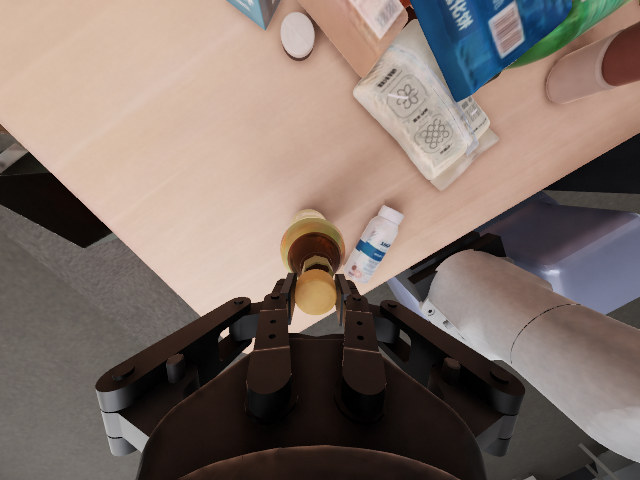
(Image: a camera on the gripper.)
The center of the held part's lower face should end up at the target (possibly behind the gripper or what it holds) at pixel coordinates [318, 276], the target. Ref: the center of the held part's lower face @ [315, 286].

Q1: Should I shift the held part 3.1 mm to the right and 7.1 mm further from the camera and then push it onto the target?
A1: Not yet. That move goes the wrong way. Tilt the held part's tail end 3.8 degrees to the right, pivoting on its leading end. Shift the held part 3.1 mm to the right and 7.1 mm nearer to the camera. Then guide it straight on.
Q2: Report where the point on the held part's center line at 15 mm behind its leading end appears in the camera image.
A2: [315, 297]
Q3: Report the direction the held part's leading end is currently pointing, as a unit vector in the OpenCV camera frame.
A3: [-0.02, -0.30, 0.95]
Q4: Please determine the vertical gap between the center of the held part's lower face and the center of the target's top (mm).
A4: 2.3 mm
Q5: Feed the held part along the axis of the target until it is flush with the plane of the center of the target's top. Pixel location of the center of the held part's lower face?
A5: [315, 285]
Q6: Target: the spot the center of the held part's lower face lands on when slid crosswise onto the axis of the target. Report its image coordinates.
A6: [318, 277]
